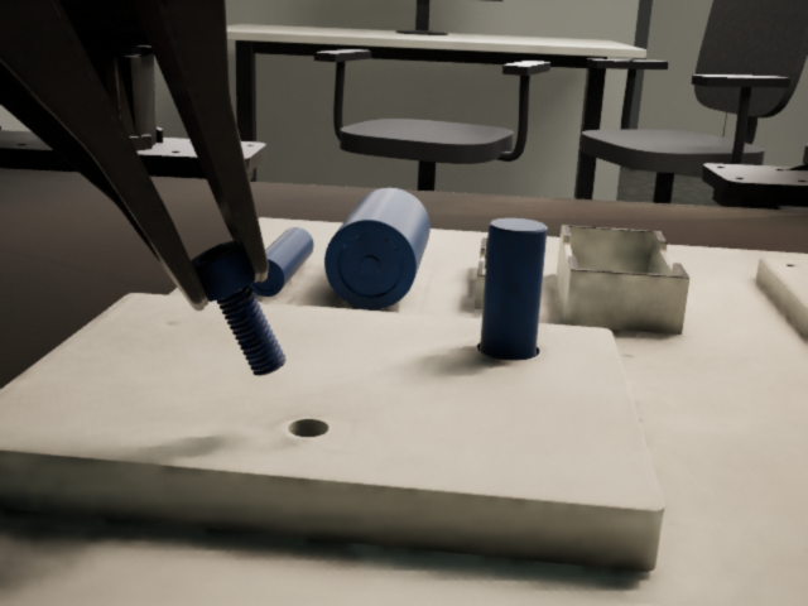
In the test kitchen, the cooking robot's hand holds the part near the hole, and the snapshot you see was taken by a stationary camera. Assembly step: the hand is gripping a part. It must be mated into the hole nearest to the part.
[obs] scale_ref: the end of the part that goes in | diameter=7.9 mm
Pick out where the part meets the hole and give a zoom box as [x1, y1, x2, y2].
[130, 220, 410, 500]
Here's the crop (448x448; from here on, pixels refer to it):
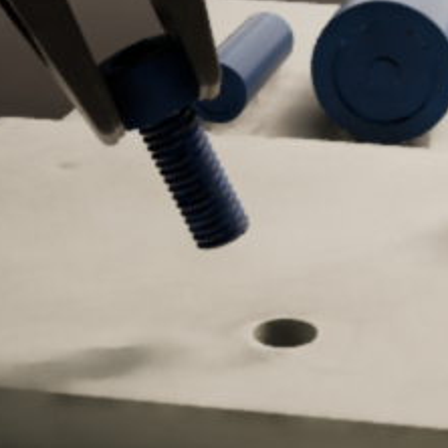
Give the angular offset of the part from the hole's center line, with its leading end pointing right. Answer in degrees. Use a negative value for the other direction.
24
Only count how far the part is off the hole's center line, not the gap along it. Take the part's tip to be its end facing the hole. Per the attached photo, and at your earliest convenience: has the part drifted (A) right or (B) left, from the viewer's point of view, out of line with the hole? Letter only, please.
B
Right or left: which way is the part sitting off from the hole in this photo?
left
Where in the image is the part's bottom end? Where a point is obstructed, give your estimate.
[224, 235]
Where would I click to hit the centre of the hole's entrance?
[284, 332]
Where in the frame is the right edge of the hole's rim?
[317, 331]
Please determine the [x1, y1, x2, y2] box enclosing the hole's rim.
[252, 318, 317, 346]
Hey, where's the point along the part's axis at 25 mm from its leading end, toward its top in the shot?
[143, 73]
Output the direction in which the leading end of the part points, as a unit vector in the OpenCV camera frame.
[0.37, 0.86, 0.36]
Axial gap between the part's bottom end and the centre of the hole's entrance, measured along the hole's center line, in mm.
14.5 mm
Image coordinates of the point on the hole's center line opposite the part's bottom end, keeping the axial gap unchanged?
[285, 235]
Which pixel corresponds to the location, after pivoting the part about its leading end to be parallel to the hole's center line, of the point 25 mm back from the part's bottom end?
[223, 56]
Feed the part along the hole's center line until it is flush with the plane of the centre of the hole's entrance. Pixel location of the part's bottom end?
[224, 332]
